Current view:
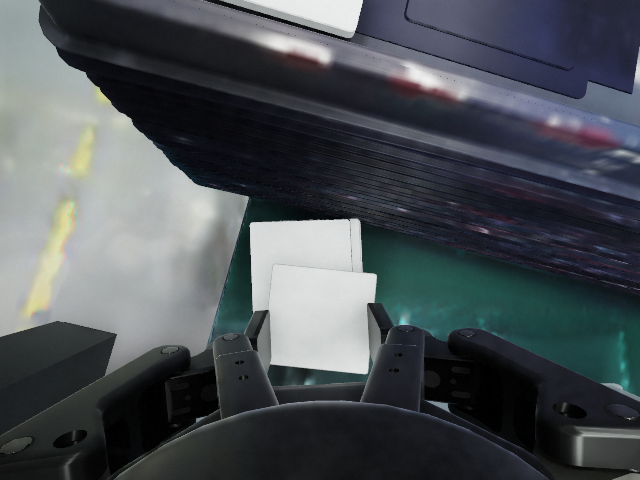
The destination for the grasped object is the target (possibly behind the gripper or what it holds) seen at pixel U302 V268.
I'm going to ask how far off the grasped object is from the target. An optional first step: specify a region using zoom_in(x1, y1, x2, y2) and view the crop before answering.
zoom_in(20, 90, 410, 480)
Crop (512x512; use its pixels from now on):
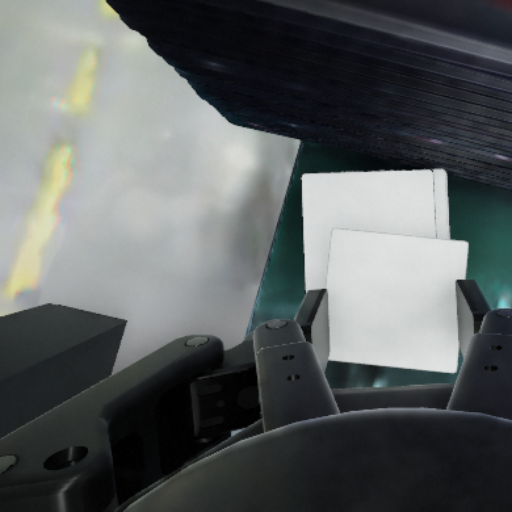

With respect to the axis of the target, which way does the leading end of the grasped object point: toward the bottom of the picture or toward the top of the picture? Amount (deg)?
Hard to tell from this view: somewhere between 17 degrees up and 13 degrees down. A closer look or another angle would help.

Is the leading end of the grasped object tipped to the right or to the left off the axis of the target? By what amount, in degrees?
Can't tell exactly from this view: probably between 2 degrees left and 29 degrees right. I'd look again from closer, or from another side.

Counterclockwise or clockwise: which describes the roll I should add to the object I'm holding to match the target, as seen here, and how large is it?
Counterclockwise, 8°.

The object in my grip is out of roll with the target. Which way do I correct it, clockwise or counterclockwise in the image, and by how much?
Counterclockwise, by 8°.

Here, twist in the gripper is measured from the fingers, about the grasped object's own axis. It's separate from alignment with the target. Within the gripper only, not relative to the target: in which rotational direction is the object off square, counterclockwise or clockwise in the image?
Clockwise

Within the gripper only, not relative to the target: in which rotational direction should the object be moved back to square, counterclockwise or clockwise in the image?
Counterclockwise

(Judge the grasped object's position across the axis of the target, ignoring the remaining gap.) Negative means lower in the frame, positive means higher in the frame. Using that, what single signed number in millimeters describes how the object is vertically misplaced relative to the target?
-22.5 mm

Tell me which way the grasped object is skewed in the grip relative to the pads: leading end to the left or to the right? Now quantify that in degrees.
Can't tell exactly from this view: probably between 25 degrees left and 21 degrees right. I'd look again from closer, or from another side.

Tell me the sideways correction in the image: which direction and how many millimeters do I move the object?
Left, 7.7 mm

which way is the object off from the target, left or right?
right
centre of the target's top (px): [370, 234]
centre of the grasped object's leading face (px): [393, 299]
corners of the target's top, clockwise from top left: [299, 172], [434, 168], [440, 294], [304, 302]
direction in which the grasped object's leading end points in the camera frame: [0.00, 0.05, 1.00]

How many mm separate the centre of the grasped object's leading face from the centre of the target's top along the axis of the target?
Hard to tell from nearly end-on: about 0 to 7 mm. A look from the side would settle it.
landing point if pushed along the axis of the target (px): [392, 297]
